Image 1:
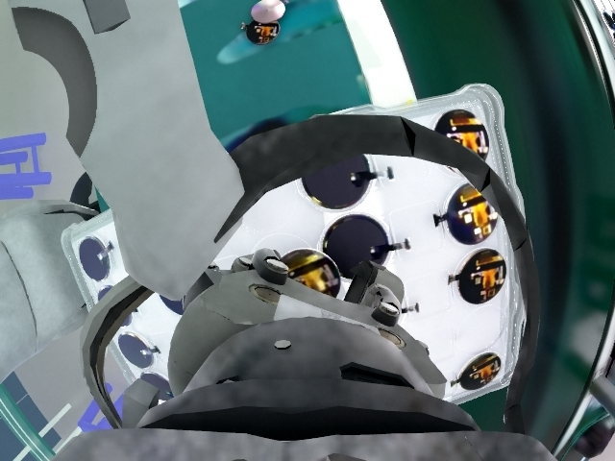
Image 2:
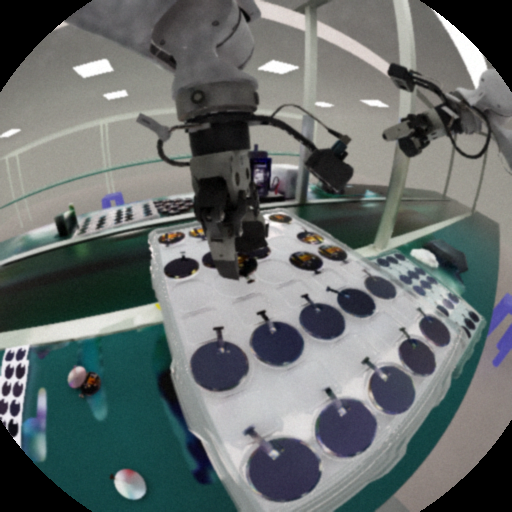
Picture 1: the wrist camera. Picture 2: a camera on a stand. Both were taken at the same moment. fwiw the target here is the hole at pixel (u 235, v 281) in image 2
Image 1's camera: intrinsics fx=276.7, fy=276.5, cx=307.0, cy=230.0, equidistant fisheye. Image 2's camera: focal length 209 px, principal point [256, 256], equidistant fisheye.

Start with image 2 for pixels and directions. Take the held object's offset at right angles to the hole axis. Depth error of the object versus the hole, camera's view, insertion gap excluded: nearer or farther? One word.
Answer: farther

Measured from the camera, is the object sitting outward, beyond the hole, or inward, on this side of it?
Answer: Outward

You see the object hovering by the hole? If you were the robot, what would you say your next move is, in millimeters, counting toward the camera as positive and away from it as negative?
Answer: +17 mm

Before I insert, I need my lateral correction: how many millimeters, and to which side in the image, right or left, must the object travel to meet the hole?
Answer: 3 mm, left

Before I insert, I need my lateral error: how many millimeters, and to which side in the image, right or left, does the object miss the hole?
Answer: 3 mm, right
